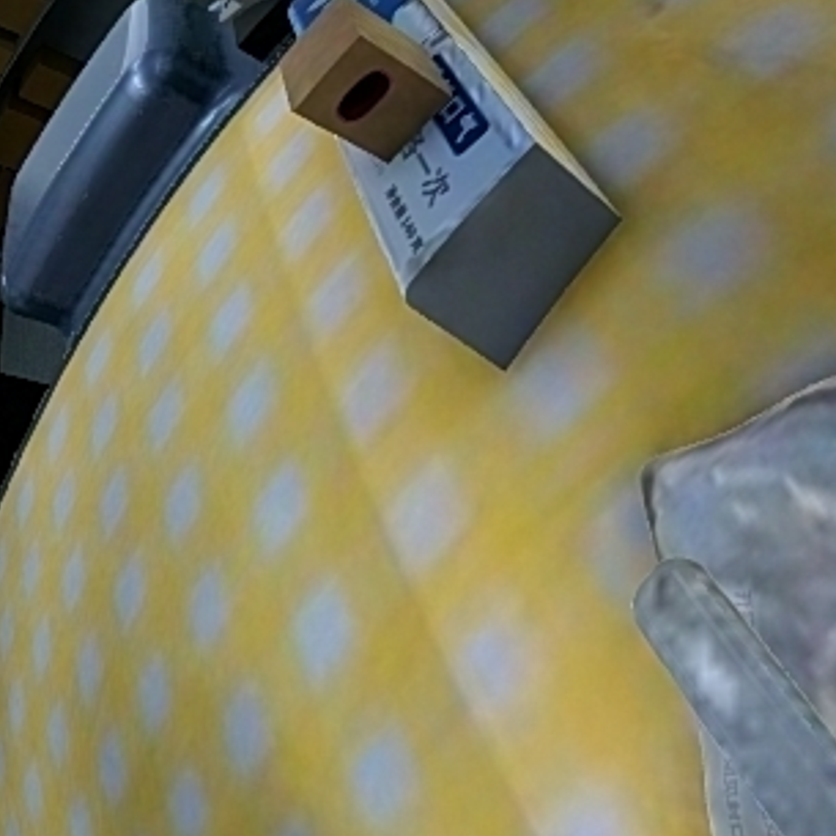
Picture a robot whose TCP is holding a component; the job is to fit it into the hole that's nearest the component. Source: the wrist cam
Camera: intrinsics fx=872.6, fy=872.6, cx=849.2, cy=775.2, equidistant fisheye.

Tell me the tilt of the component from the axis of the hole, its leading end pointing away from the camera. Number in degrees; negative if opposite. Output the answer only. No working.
11.9

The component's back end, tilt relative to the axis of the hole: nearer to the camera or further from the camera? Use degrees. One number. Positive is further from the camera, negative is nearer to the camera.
-11.9
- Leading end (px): x=654, y=572
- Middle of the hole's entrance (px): x=363, y=96
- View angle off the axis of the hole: 29.0°
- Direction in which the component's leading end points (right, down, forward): [-0.55, -0.77, 0.31]
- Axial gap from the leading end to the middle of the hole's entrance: 172.0 mm
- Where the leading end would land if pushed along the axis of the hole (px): x=401, y=80
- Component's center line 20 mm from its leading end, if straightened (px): x=711, y=676
